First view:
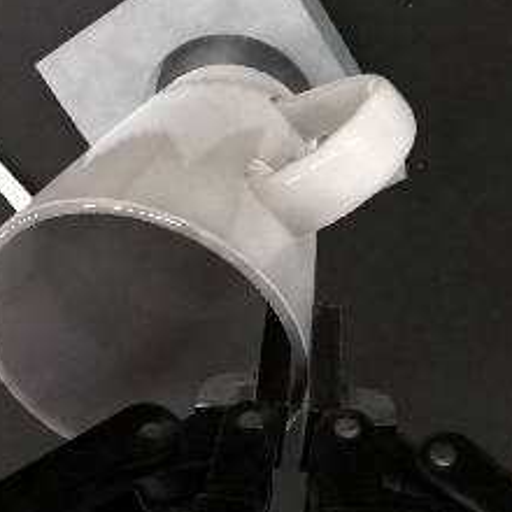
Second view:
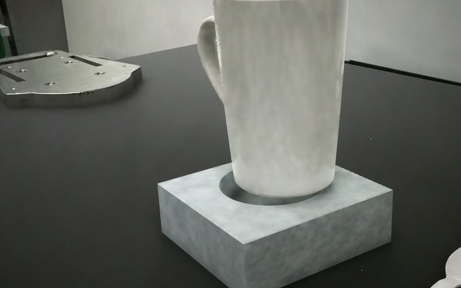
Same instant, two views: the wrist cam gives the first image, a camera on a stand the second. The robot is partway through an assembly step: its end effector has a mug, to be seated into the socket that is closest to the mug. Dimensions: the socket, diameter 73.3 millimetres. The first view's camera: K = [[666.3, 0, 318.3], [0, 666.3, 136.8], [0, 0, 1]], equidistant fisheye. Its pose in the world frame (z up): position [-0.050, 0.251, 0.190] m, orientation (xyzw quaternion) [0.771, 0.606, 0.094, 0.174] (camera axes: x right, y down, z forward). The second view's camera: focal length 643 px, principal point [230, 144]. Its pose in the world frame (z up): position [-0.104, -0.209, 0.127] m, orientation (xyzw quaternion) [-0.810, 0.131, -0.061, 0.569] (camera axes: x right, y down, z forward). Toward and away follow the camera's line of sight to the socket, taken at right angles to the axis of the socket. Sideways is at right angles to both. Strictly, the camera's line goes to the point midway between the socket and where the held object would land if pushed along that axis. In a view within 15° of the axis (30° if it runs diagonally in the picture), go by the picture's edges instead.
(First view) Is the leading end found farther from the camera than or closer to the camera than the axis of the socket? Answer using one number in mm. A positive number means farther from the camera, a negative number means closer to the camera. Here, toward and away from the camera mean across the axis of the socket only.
7
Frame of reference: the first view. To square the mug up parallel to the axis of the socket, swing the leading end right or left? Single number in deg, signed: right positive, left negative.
-1
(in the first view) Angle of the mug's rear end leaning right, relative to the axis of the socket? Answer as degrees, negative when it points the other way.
-1
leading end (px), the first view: [231, 145]
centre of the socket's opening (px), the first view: [229, 123]
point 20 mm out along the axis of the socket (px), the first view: [219, 142]
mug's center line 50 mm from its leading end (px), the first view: [201, 204]
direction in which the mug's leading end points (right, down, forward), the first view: [0.08, -0.38, 0.92]
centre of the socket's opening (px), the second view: [271, 182]
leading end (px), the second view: [283, 176]
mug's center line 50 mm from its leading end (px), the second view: [282, 108]
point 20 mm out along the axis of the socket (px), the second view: [271, 155]
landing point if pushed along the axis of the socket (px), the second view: [283, 181]
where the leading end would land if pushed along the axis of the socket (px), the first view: [232, 142]
